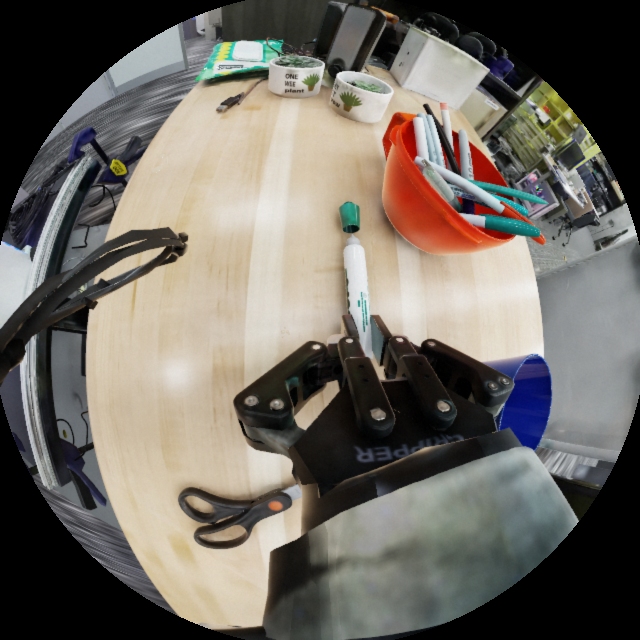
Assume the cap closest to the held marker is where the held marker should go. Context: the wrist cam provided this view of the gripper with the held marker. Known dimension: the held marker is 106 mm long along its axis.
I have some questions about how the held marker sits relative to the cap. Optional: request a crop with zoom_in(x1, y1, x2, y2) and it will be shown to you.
zoom_in(300, 200, 400, 300)
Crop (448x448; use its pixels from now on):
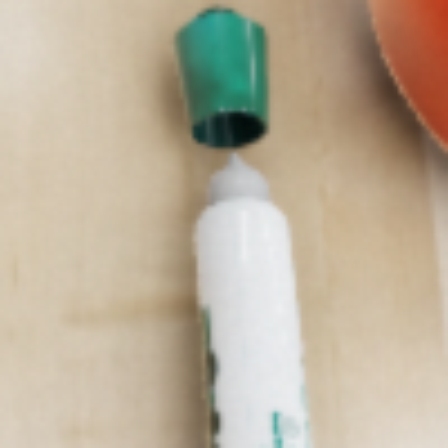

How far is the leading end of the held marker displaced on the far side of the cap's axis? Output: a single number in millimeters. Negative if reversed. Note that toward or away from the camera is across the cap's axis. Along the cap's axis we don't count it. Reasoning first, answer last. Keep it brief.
Leading end at (233, 154), cap at (229, 130)
Gap along the axis ≈ 4.2 mm
Pushed straight in, it lands at (231, 135)
Its miss has a component of 5.2 px further from the camera
Scale that way ≈ 2.53 px/mm
Offset = 5.2 / 2.53 = 2.1 mm
Final answer: 2.1

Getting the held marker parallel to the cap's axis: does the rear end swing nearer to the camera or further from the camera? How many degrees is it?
5° further

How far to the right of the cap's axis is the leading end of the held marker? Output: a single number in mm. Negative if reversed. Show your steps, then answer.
Leading end at (233, 154), cap at (229, 130)
Gap along the axis ≈ 4.2 mm
Pushed straight in, it lands at (231, 135)
Its miss has a component of 1.6 px to the right
Scale that way ≈ 5.14 px/mm
Offset = 1.6 / 5.14 = 0.3 mm
Final answer: 0.3

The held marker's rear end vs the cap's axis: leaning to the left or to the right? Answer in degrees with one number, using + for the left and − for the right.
0

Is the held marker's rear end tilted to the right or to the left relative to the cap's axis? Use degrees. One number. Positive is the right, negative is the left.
0
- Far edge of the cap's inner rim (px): (231, 147)
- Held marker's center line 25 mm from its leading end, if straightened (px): (244, 271)
